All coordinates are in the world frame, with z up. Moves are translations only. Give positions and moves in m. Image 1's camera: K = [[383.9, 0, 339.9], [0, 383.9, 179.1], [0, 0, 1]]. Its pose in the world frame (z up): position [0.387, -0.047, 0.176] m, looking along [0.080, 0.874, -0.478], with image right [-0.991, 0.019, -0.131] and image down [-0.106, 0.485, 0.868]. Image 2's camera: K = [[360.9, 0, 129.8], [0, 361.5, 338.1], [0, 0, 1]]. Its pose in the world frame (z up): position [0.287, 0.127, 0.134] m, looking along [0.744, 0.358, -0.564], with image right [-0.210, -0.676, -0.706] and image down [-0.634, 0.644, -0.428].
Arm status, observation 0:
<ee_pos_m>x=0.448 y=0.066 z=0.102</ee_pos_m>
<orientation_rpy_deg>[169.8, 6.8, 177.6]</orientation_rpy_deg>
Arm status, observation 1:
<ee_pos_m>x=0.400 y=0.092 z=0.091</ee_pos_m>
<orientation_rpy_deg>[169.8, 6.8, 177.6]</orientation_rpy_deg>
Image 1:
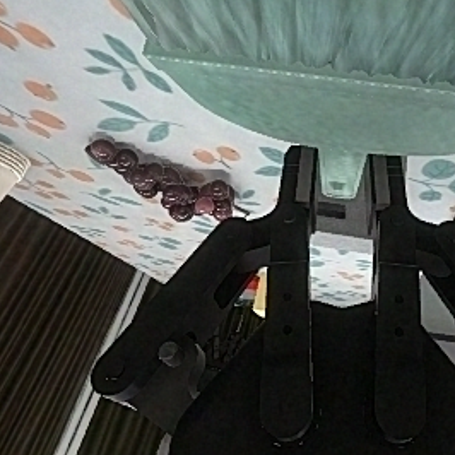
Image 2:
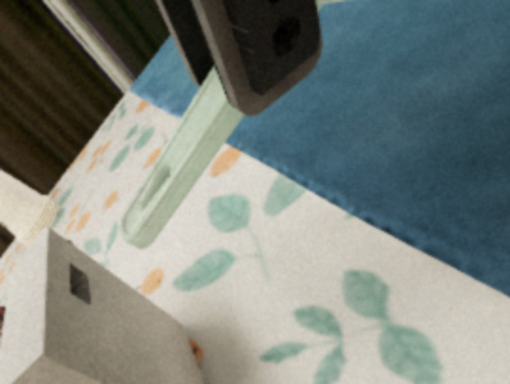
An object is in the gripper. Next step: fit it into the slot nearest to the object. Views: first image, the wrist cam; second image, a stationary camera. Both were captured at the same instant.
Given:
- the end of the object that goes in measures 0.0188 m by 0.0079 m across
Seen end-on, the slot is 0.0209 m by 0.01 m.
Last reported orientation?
[169.8, 6.8, 177.6]

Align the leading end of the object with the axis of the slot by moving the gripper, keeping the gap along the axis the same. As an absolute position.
x=0.404 y=0.092 z=0.091

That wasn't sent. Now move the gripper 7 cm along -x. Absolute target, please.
x=0.330 y=0.092 z=0.091

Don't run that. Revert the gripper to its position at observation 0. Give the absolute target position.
x=0.448 y=0.066 z=0.102
